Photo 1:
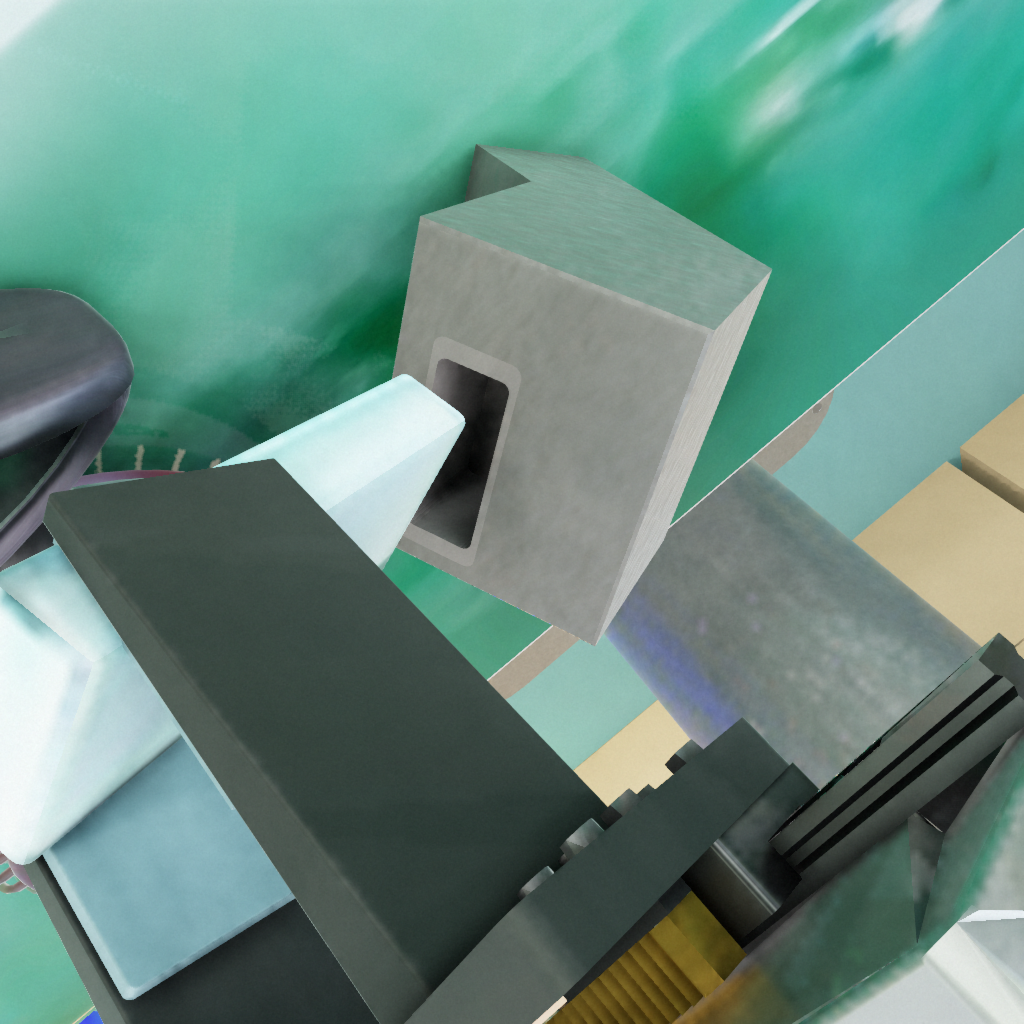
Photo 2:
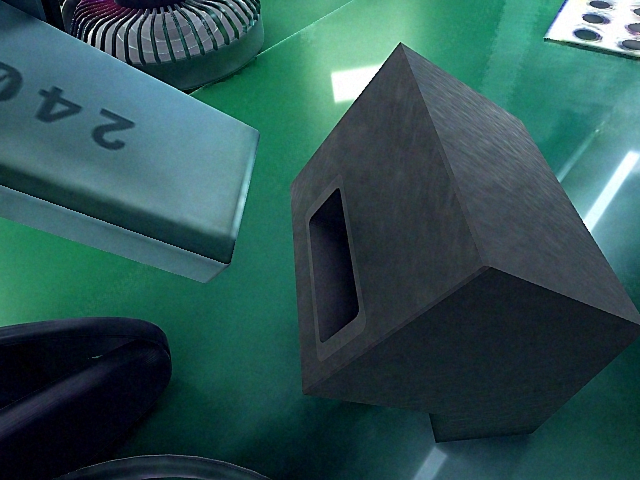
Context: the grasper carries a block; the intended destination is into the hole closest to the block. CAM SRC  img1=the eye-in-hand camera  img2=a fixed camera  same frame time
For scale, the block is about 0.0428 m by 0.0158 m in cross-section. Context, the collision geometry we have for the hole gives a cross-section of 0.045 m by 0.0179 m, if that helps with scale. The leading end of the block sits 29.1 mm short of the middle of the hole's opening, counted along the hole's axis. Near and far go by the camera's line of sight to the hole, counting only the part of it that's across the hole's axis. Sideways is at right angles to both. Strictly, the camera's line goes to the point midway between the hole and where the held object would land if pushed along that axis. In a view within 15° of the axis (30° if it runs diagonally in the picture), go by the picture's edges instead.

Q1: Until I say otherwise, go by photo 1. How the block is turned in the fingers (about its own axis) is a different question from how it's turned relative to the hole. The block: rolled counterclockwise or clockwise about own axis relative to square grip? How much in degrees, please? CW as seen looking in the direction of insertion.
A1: 1° clockwise
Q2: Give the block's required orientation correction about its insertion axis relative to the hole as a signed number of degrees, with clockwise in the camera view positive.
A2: -14°
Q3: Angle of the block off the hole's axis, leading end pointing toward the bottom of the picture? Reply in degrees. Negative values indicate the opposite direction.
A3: 1
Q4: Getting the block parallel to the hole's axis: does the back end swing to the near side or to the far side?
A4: Far side
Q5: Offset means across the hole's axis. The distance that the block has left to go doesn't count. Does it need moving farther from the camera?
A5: Yes.
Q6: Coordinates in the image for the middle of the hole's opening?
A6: x=454, y=458
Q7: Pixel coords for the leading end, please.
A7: x=393, y=476
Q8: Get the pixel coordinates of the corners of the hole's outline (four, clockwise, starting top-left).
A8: x=439, y=355, x=511, y=386, x=468, y=551, x=405, y=520
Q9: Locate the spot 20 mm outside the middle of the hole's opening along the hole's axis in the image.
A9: x=409, y=493
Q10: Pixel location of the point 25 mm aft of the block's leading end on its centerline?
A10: x=322, y=524
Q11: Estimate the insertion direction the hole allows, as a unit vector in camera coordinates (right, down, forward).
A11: [0.42, -0.42, 0.80]
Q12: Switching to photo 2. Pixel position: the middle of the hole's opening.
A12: x=330, y=259
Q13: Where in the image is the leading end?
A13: x=237, y=205
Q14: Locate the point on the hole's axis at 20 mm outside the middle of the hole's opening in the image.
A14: x=267, y=240
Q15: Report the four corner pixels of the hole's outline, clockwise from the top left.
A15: x=339, y=185, x=360, y=314, x=320, y=345, x=308, y=220
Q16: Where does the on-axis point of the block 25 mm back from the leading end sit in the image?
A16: x=143, y=166
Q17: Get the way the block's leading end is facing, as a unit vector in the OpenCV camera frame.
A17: [0.83, 0.35, 0.43]
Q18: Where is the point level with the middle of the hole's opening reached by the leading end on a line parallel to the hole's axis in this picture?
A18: x=327, y=236
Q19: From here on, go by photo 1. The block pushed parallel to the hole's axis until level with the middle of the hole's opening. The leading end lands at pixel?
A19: x=462, y=426
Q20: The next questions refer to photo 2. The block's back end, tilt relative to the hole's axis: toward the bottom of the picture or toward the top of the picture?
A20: Up
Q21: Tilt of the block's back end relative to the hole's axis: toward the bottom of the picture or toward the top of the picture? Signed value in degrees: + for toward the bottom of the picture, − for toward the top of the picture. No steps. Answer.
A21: -3
